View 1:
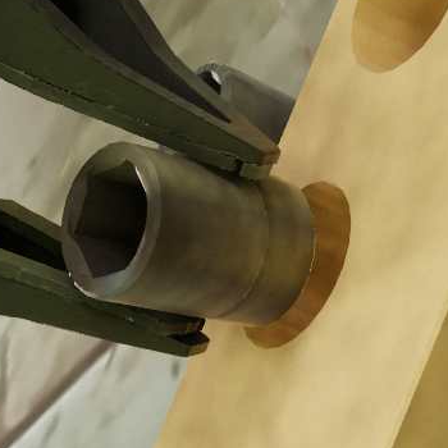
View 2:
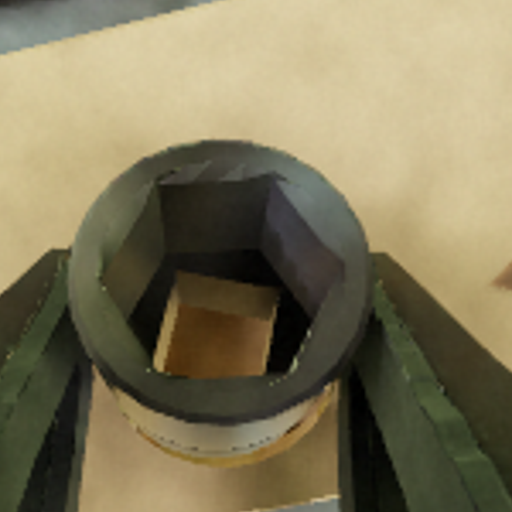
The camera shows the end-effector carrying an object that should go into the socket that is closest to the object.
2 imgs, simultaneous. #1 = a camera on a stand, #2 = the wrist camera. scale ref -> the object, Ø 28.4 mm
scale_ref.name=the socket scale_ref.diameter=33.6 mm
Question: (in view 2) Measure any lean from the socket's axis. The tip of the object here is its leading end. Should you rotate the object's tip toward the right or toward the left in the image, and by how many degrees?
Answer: Toward the right, 9°
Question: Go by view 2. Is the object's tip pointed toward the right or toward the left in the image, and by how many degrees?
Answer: Toward the left, 9°
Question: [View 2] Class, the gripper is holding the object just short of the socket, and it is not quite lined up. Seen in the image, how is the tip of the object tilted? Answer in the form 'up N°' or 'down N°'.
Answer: down 13°
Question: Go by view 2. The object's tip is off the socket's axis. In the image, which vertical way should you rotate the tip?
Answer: Up
